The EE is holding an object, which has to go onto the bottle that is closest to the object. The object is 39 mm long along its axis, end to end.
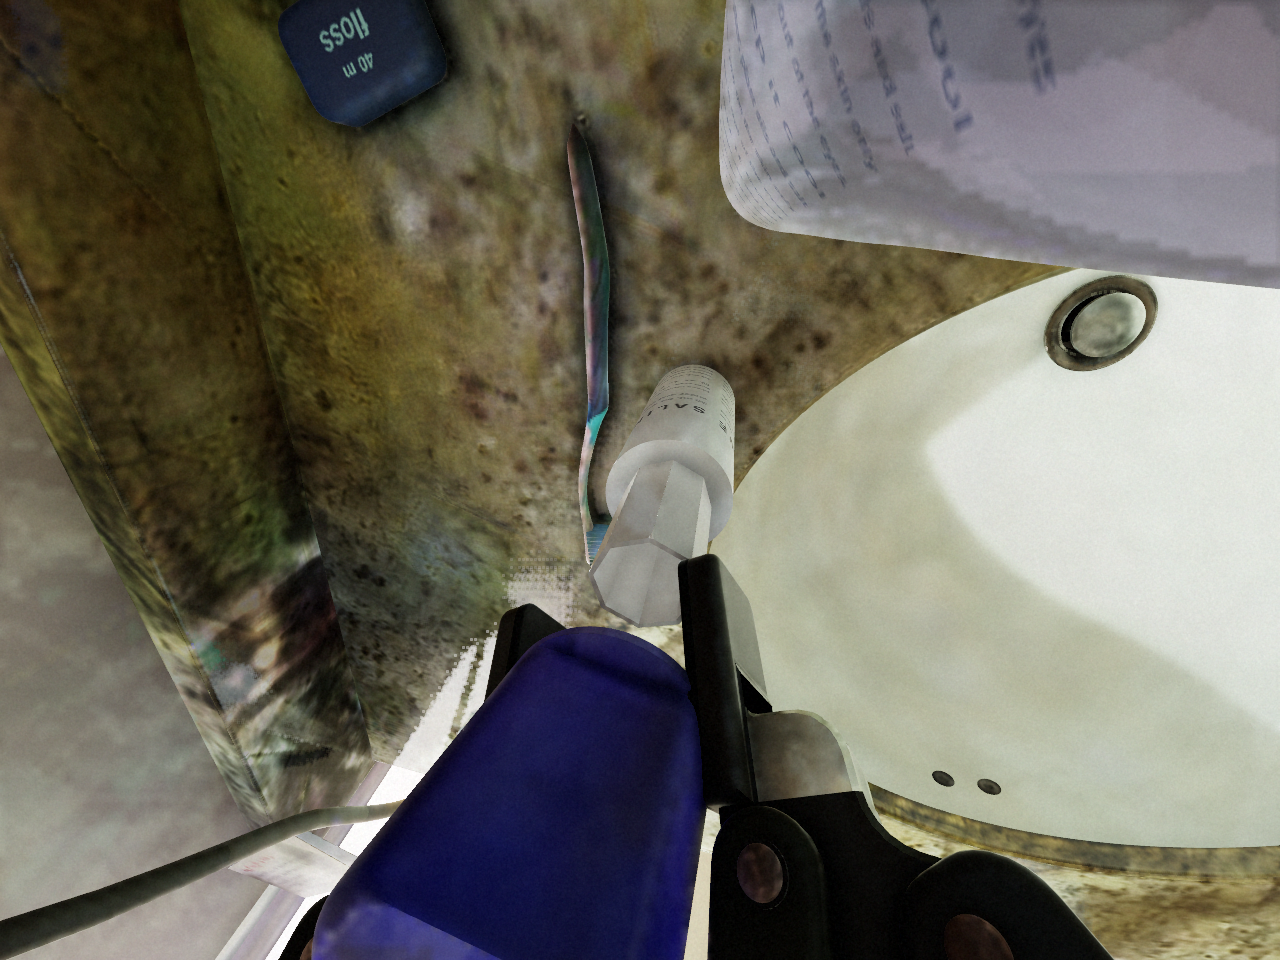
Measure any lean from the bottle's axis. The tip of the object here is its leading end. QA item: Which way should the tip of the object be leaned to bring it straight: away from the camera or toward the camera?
The tip should be leaned 13.4° toward the camera.

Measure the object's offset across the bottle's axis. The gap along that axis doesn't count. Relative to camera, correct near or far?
Near

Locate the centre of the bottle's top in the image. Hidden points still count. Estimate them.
[643, 585]

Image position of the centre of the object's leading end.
[605, 725]

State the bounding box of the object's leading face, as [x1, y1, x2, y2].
[507, 625, 715, 817]

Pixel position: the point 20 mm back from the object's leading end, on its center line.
[554, 840]

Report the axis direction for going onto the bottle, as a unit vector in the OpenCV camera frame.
[0.18, -0.45, 0.87]

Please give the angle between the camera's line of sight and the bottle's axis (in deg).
40.8

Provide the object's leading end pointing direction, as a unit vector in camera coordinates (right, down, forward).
[0.24, -0.21, 0.95]

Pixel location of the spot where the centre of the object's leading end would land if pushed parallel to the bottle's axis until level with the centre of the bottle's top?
[637, 608]

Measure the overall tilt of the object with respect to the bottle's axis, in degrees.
14.9
